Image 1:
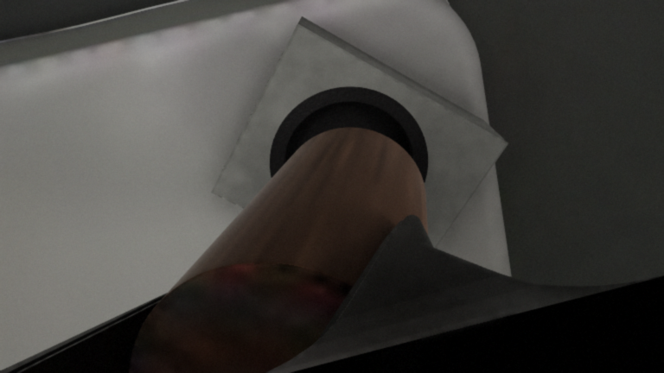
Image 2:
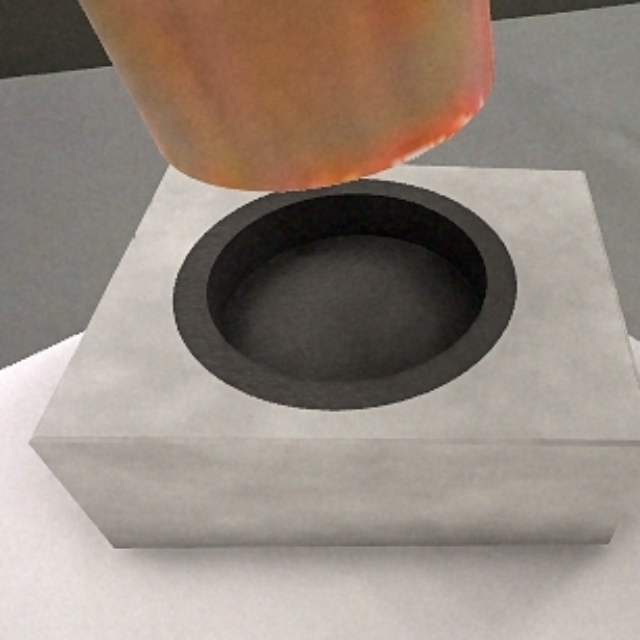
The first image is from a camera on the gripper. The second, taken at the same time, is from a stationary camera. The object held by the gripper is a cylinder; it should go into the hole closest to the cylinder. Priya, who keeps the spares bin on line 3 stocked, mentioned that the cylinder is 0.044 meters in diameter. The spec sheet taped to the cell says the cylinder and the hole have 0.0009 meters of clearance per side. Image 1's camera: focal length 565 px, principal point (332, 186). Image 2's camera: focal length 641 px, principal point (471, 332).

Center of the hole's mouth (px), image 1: (349, 165)
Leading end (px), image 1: (351, 199)
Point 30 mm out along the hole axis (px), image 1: (353, 197)
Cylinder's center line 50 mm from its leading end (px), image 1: (326, 269)
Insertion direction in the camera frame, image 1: [-0.01, -0.36, 0.93]
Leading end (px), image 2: (327, 91)
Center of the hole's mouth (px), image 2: (350, 274)
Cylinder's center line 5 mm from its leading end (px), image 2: (316, 54)
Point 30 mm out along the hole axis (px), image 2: (333, 107)
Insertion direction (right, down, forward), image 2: [-0.06, 0.68, 0.73]
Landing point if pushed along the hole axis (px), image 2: (347, 274)
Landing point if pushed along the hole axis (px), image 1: (347, 164)
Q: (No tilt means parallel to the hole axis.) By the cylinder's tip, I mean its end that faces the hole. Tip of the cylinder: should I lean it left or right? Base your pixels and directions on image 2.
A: Left.
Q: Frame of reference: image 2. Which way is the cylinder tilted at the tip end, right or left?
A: Right
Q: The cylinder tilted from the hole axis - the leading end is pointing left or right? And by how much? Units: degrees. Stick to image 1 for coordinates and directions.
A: Right, 8.3 deg
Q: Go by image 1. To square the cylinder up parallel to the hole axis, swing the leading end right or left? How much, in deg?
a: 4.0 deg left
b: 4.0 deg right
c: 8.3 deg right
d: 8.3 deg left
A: d
